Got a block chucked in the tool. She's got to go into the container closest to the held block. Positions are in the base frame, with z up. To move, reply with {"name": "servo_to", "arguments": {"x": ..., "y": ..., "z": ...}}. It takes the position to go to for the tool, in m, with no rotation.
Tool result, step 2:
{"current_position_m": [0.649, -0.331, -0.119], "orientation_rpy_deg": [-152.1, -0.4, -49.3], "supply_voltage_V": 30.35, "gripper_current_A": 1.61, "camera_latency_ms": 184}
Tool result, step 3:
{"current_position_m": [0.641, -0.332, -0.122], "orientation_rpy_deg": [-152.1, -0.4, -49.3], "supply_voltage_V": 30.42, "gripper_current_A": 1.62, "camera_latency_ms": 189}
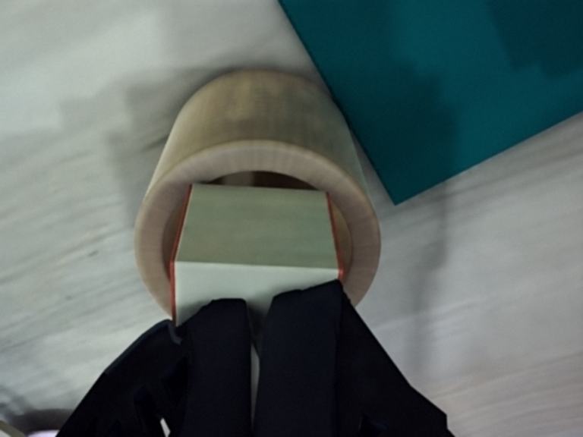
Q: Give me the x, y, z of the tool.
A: [0.641, -0.332, -0.122]
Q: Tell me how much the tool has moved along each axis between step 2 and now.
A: [-0.008, -0.001, -0.003]
